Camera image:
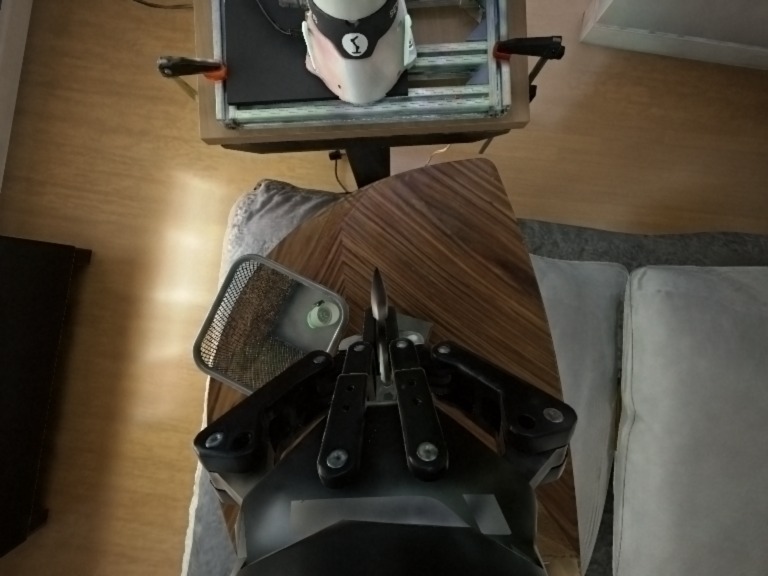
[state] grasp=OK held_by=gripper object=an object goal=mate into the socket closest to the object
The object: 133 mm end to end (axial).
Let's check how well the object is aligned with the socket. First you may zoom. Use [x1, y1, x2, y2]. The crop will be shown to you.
[330, 350, 430, 450]
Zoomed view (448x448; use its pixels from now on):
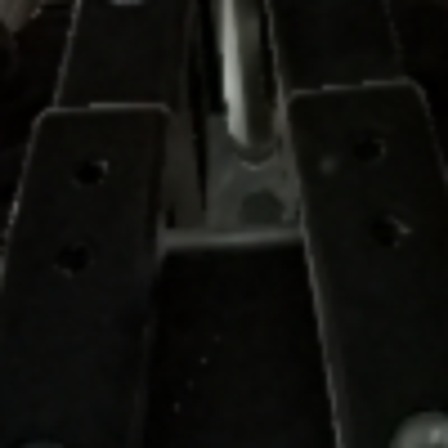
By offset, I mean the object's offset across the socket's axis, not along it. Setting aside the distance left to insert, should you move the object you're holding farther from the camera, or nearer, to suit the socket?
Nearer
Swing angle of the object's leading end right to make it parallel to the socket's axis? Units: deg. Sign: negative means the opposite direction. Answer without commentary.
0
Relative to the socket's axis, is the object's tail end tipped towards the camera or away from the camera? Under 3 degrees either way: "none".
none
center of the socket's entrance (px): (261, 213)
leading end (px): (256, 152)
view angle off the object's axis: 23 degrees
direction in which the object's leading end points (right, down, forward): [0.05, 0.65, 0.76]
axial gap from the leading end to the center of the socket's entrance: 20.9 mm
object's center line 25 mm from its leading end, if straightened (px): (249, 89)
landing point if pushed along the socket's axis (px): (260, 198)
